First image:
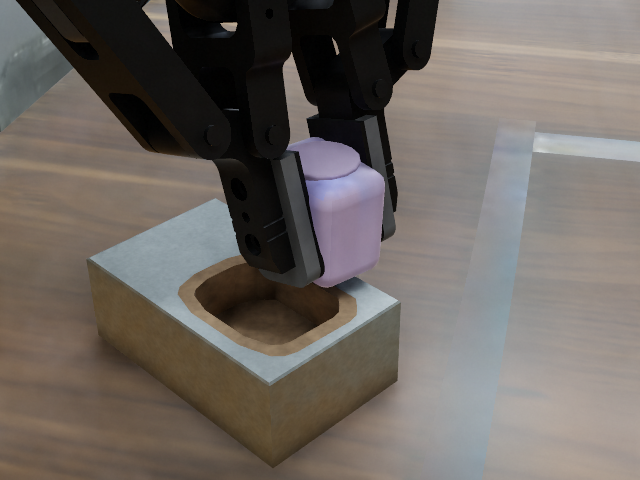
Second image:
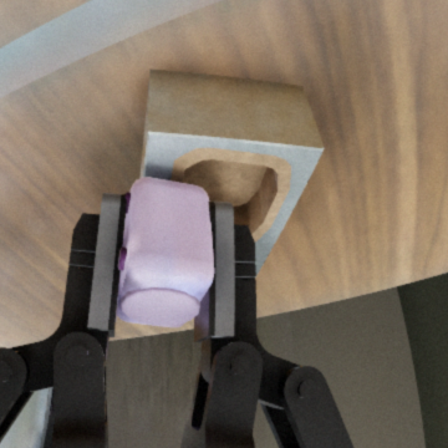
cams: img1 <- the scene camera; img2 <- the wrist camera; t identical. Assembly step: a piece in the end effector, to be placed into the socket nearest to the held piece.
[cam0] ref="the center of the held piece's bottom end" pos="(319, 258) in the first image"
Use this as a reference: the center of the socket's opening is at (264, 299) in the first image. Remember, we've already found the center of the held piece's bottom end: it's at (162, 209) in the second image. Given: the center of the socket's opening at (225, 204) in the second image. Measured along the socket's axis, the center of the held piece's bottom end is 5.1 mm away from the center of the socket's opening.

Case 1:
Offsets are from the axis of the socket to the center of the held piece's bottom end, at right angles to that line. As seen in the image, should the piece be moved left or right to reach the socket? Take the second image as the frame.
Right

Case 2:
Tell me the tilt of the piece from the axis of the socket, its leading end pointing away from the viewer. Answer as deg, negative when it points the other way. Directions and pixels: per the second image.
1.3

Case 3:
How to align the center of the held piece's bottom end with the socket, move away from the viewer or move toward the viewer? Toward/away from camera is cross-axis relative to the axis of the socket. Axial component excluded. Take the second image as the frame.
away

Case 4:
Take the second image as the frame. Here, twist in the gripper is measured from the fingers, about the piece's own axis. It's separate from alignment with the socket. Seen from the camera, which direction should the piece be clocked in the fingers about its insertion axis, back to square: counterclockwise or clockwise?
counterclockwise

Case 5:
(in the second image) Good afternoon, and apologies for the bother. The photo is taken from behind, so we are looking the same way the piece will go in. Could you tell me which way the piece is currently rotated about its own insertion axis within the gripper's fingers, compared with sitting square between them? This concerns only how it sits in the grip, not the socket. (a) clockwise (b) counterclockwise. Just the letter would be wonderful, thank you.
a

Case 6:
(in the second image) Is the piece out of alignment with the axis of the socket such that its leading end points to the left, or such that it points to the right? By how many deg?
0.5° left
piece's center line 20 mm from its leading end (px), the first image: (319, 199)
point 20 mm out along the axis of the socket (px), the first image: (262, 240)
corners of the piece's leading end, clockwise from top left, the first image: (261, 247), (313, 224), (378, 269), (325, 295)
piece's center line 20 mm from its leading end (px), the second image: (161, 266)
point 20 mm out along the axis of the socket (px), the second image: (229, 258)
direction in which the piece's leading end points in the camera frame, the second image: [0.07, -0.77, 0.63]
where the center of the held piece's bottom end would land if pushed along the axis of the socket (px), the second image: (162, 196)
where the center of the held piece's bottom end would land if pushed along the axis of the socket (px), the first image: (319, 272)
